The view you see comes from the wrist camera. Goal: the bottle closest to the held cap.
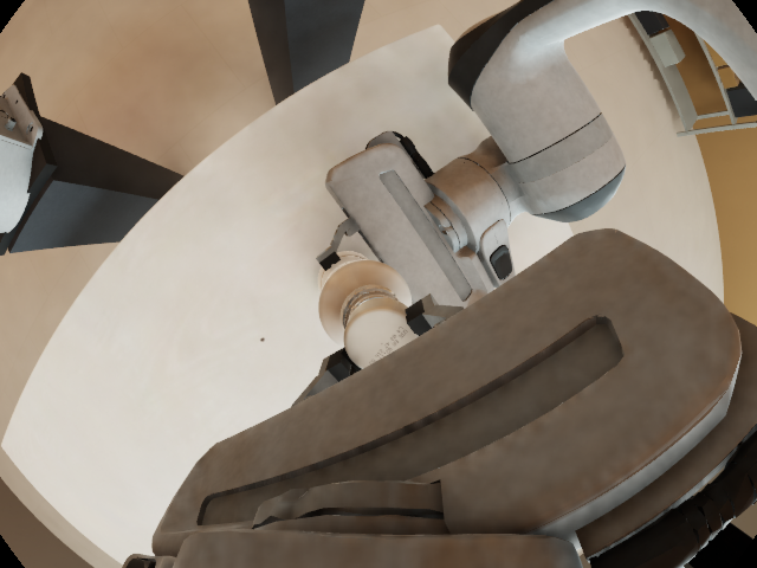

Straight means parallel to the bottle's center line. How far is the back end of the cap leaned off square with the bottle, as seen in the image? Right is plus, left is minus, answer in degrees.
-15.1°
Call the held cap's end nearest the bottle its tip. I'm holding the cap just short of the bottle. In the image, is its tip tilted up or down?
Up
